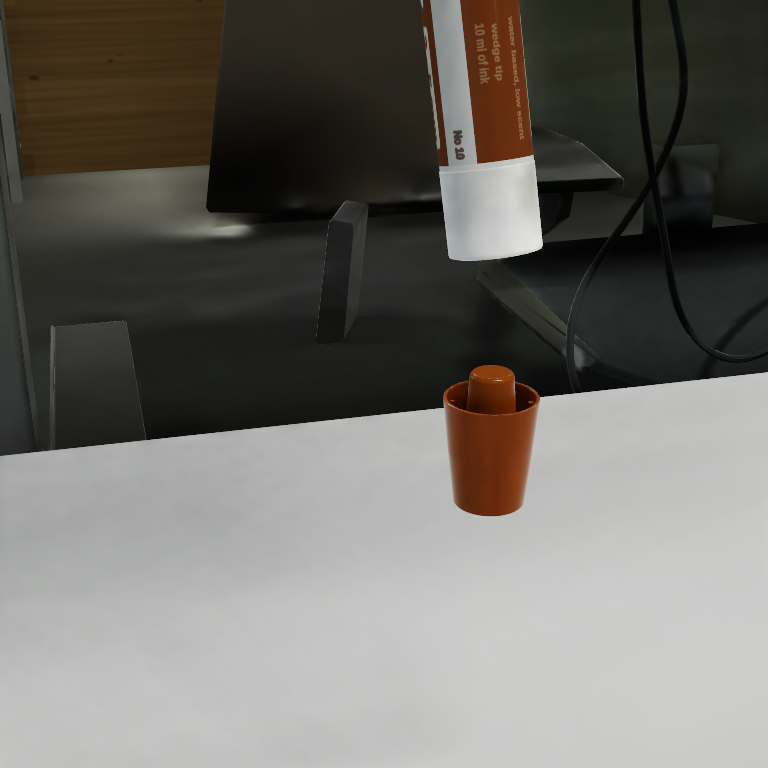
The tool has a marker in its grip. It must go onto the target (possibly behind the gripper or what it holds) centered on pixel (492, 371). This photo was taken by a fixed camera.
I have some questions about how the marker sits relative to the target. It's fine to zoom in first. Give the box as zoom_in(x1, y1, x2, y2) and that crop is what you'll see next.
zoom_in(280, 100, 730, 550)
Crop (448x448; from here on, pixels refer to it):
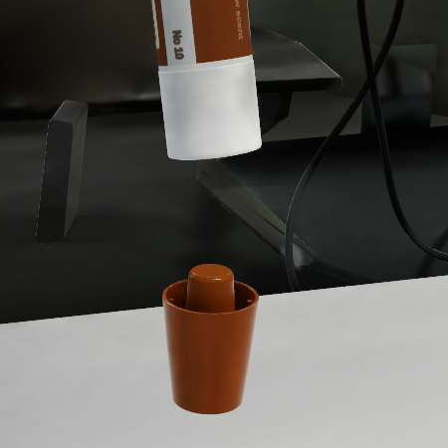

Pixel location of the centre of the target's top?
[211, 270]

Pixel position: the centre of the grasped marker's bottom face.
[214, 151]

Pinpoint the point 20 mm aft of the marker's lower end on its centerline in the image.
[203, 45]

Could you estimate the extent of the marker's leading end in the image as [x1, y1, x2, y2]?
[168, 143, 261, 160]

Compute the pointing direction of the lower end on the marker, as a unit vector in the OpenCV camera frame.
[0.13, 0.96, 0.23]

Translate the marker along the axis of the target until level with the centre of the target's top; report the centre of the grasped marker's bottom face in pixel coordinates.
[211, 270]

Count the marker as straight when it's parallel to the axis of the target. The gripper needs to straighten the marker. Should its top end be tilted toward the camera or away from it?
toward

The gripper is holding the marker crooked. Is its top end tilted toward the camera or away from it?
away

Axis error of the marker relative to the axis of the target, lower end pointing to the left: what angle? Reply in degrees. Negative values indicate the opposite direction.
-7

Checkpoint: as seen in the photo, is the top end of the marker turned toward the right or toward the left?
left

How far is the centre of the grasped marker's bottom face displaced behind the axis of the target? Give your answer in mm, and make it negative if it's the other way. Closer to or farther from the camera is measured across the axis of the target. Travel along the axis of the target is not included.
0

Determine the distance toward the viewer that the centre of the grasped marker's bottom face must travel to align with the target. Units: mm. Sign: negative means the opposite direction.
0
